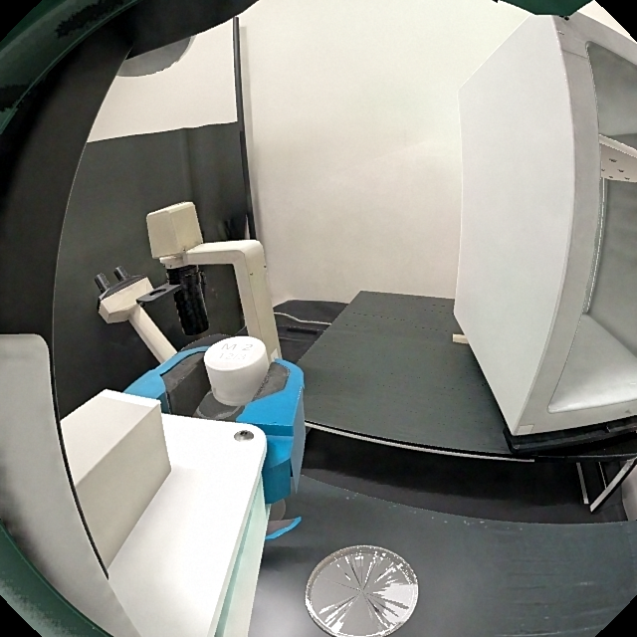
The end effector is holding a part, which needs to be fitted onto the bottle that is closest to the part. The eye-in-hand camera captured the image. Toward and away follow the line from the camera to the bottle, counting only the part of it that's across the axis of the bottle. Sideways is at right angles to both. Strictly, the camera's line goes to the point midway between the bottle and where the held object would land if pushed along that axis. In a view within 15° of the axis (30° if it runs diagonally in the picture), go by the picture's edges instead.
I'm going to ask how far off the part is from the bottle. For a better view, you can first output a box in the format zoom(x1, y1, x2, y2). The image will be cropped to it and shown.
zoom(170, 290, 330, 450)
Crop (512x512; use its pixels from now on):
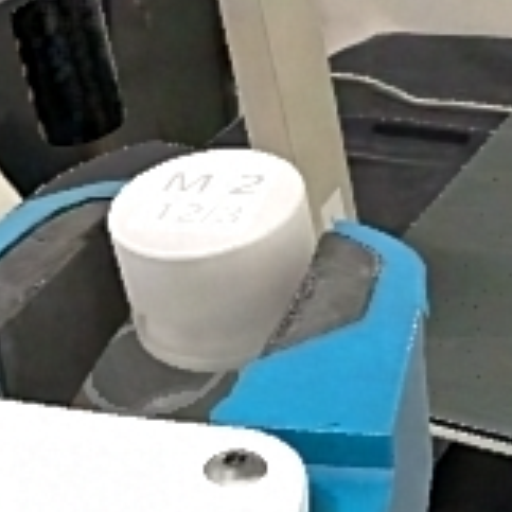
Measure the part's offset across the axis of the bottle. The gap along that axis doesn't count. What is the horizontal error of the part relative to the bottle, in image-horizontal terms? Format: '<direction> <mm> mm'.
right 19.4 mm
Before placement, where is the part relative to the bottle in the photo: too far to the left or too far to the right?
It's too far to the right.
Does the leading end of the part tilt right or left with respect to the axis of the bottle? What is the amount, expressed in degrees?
left, 1 degree
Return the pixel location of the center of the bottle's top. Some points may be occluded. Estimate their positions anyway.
[155, 362]
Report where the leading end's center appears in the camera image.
[230, 305]
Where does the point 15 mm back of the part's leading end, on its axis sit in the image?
[216, 247]
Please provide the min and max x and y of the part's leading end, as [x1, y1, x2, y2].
[136, 249, 327, 371]
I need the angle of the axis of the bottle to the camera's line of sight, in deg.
52 degrees
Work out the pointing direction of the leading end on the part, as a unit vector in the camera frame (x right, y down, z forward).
[0.05, 0.90, 0.43]
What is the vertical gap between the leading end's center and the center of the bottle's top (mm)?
15.6 mm
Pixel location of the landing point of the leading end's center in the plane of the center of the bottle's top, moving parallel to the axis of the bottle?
[245, 361]
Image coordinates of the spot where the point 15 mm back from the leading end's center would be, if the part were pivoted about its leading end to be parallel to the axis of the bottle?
[215, 247]
